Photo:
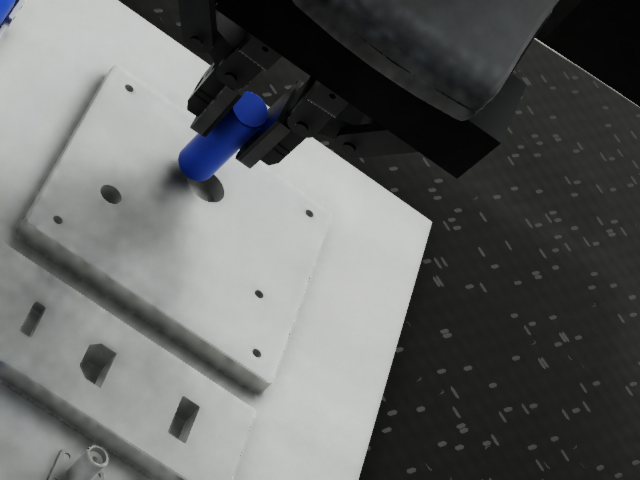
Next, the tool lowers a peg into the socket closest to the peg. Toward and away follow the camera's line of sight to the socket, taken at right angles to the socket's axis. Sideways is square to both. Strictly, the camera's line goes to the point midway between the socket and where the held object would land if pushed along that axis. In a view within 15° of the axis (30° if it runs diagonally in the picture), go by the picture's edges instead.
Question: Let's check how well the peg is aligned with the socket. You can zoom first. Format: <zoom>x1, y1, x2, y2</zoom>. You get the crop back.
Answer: <zoom>130, 60, 320, 250</zoom>
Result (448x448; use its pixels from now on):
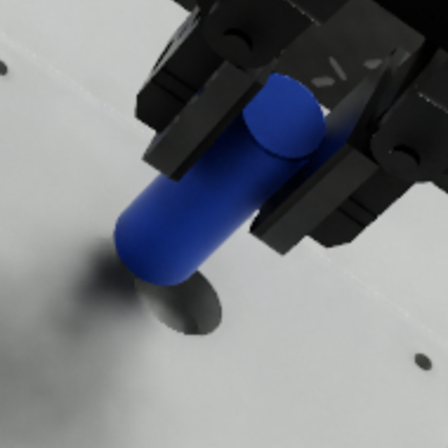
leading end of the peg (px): (155, 244)
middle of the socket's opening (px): (178, 294)
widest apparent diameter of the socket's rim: 101 px
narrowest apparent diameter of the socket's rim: 61 px
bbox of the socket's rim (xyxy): [134, 253, 221, 334]
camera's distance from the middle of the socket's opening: 76.3 cm
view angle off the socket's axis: 52 degrees
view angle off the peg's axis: 36 degrees
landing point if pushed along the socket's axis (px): (138, 264)
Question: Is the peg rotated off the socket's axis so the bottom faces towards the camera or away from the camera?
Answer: away
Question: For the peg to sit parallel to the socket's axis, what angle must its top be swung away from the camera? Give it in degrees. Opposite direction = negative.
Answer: +16
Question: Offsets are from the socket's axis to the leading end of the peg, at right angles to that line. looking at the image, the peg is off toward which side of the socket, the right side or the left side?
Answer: the left side
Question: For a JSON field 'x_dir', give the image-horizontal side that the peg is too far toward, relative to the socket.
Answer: left
